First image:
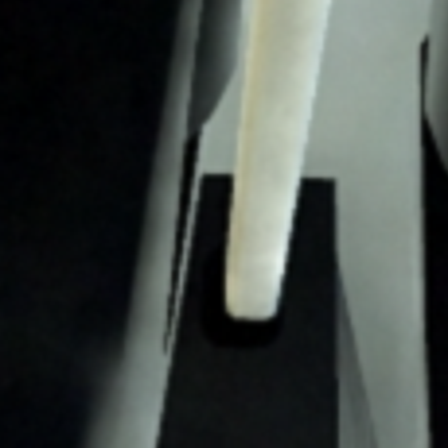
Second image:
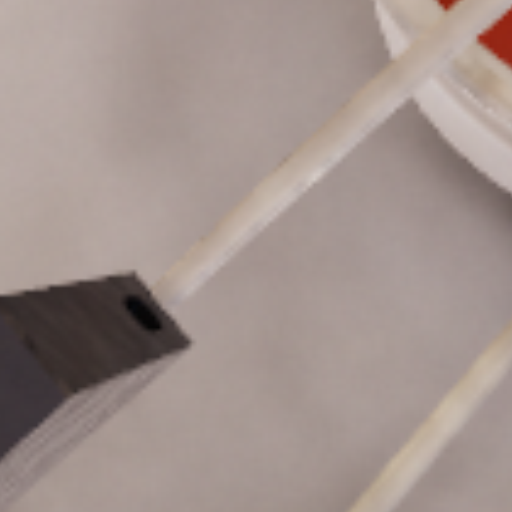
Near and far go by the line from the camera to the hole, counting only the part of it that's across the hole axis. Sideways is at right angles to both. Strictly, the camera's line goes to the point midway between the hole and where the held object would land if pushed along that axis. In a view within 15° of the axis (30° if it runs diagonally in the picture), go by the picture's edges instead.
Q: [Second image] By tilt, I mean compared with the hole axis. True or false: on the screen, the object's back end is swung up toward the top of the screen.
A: True

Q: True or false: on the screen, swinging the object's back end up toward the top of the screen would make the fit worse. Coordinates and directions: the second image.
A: True

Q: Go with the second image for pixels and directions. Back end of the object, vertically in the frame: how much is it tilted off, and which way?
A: 2°, up

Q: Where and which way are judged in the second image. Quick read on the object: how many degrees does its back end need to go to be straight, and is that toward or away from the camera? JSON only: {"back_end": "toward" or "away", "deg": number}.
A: {"back_end": "away", "deg": 4}

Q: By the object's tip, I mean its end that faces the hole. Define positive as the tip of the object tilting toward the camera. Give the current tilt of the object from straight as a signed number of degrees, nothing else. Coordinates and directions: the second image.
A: -4
